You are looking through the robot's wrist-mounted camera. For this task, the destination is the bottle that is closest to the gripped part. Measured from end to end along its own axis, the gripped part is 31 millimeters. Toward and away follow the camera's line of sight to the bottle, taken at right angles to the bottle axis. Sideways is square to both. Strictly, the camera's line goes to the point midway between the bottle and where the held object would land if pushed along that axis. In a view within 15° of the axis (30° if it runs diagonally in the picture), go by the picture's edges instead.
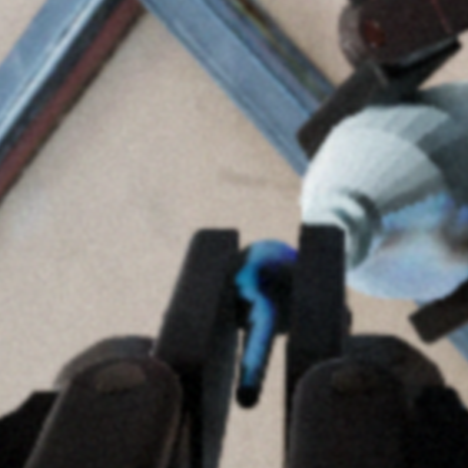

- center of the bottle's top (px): (324, 239)
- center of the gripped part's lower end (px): (269, 283)
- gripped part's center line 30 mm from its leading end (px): (245, 387)
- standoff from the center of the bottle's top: 17.8 mm
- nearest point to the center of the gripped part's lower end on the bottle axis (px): (271, 266)
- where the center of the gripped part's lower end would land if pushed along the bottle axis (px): (322, 254)
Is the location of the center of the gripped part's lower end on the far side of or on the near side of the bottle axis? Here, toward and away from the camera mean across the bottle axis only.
far side
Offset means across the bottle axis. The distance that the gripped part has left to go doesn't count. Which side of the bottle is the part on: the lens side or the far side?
the far side
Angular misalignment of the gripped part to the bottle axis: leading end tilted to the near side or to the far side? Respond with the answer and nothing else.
far side
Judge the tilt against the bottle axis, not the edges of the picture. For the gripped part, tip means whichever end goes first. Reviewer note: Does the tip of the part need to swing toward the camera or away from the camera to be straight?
The tip needs to swing 18° toward the camera.
